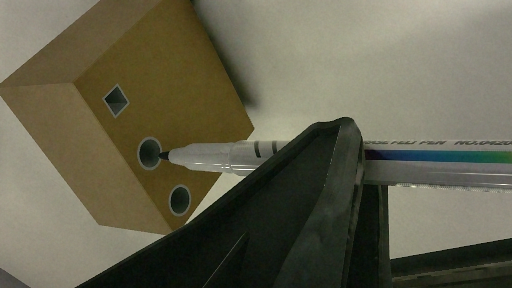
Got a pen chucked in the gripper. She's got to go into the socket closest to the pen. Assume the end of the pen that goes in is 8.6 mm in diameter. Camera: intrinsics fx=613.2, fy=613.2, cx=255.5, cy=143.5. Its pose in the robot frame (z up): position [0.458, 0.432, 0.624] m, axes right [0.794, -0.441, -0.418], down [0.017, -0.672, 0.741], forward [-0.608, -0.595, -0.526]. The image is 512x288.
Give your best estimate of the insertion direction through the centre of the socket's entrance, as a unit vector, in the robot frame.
[-1.00, 0.00, 0.00]
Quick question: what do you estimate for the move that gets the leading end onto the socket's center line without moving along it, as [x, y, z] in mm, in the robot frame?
[0.0, 0.6, -0.3]
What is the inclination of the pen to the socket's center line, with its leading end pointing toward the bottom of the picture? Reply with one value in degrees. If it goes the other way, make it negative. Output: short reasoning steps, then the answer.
Leading end at (159,155)
50 mm back along its center line: (278,159)
If it were straight, that would be at (287,160)
The difference has a component of 1.3 px toward the top of the picture
At about 3.71 px/mm, that's 1.3 / 3.71 = 0.4 mm
Its rear end leans asin(0.4 / 50) = 0° that way
So: 0
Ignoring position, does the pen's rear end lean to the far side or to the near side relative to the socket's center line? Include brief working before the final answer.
If it were straight, the pen would be seen about 44° from end-on
It's seen about 39° from end-on
Its rear end leans 44 - 39 = 5° to the near side, so its leading end points to the far side
So: near side
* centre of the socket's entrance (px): (150,153)
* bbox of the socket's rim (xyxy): [139, 139, 160, 167]
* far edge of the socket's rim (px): (160,153)
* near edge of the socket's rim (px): (139,153)
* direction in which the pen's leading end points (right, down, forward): [-0.74, -0.01, 0.67]
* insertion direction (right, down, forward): [-0.79, -0.02, 0.61]
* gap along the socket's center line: 4.2 mm
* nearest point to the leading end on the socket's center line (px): (159,153)
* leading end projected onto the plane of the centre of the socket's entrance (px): (150,155)
